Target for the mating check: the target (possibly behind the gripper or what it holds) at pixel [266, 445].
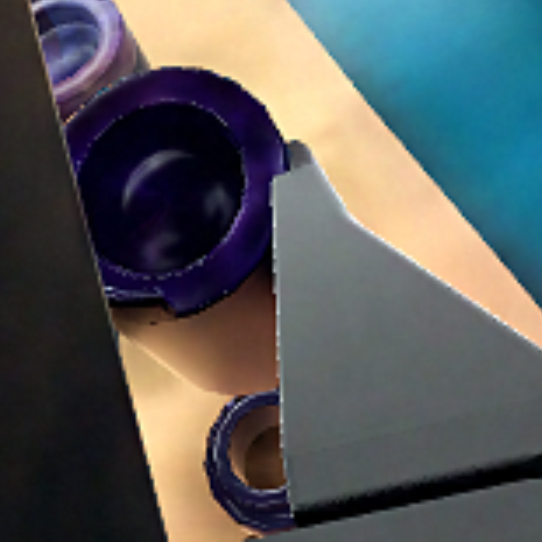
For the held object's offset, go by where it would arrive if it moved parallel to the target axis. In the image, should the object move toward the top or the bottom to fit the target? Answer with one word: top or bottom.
bottom
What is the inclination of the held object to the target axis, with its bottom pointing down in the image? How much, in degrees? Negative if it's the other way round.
-10.2
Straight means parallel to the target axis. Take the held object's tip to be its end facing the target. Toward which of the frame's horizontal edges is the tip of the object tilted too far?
Toward the top edge
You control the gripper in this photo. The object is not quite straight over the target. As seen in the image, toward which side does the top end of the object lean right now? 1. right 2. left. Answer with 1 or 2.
1
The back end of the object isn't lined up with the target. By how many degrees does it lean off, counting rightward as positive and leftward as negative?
+3.0°
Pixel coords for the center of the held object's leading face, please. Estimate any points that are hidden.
[241, 284]
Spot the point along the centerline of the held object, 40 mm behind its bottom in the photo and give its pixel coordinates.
[166, 194]
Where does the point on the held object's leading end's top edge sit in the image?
[236, 183]
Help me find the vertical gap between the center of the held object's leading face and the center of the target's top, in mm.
51 mm
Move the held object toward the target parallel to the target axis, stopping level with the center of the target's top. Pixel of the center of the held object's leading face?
[321, 411]
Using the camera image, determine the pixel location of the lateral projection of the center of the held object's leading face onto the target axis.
[173, 325]
